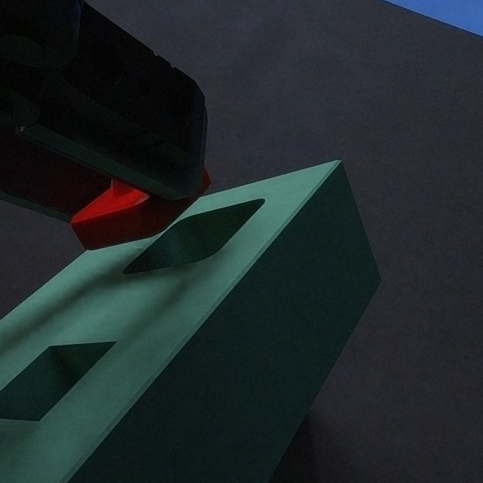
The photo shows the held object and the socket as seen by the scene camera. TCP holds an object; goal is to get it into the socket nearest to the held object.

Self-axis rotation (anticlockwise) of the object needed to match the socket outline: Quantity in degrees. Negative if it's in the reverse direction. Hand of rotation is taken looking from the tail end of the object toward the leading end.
0

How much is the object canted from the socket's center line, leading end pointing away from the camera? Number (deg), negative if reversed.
1

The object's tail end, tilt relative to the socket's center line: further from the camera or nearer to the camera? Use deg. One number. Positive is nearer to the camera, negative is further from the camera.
1
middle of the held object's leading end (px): (149, 218)
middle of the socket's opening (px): (193, 236)
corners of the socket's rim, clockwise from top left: (115, 276), (180, 218), (271, 195), (210, 259)
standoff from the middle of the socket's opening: 9 mm
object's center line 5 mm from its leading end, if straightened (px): (139, 198)
